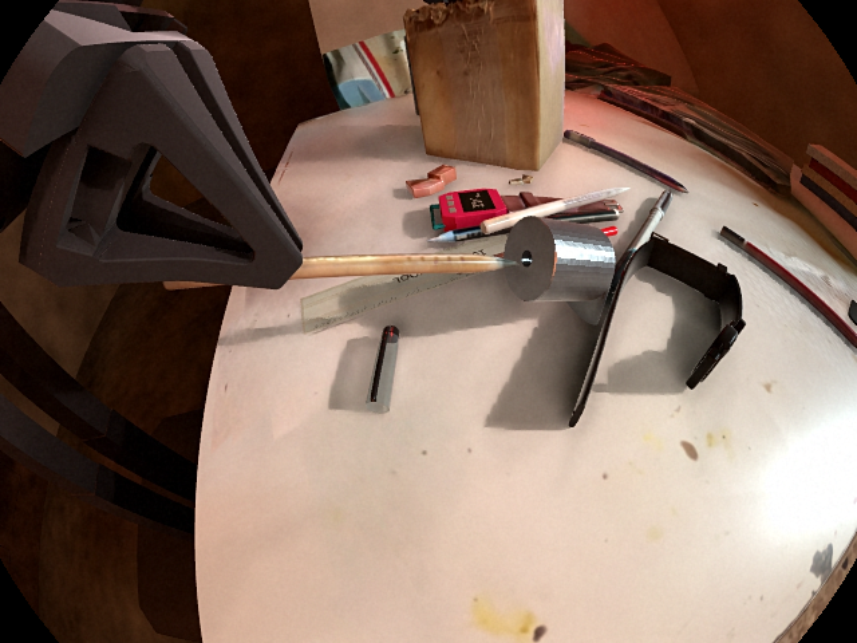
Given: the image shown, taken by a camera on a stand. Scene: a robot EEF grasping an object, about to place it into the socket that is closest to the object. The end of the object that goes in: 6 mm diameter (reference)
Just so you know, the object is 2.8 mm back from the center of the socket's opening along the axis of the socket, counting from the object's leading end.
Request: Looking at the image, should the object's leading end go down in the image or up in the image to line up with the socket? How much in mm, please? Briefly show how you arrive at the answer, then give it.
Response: Leading end at (518, 263), socket at (526, 258)
Gap along the axis ≈ 2.8 mm
Pushed straight in, it lands at (523, 263)
Its miss has a component of 5.5 px down in the image
Scale that way ≈ 2.39 px/mm
Offset = 5.5 / 2.39 = 2.3 mm
Answer: 2.3 mm up
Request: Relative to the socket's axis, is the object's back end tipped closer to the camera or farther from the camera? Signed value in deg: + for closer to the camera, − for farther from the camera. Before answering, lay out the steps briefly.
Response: Leading end at (518, 263)
50 mm back along its center line: (401, 264)
If it were straight, that would be at (401, 260)
The difference has a component of 0.4 px farther from the camera
At about 0.78 px/mm, that's 0.4 / 0.78 = 0.5 mm
Its back end leans asin(0.5 / 50) = 1° that way, so its leading end points closer to the camera
Answer: -1
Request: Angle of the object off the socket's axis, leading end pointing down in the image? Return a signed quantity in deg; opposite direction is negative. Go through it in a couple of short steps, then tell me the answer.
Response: Leading end at (518, 263)
50 mm back along its center line: (401, 264)
If it were straight, that would be at (401, 260)
The difference has a component of 3.6 px down in the image
At about 2.8 px/mm, that's 3.6 / 2.8 = 1.3 mm
Its back end leans asin(1.3 / 50) = 1° that way, so its leading end points up in the image
Answer: -1
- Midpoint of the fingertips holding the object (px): (291, 266)
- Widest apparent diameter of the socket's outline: 17 px
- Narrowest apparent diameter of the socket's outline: 10 px
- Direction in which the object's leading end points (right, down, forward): [0.94, -0.07, 0.33]
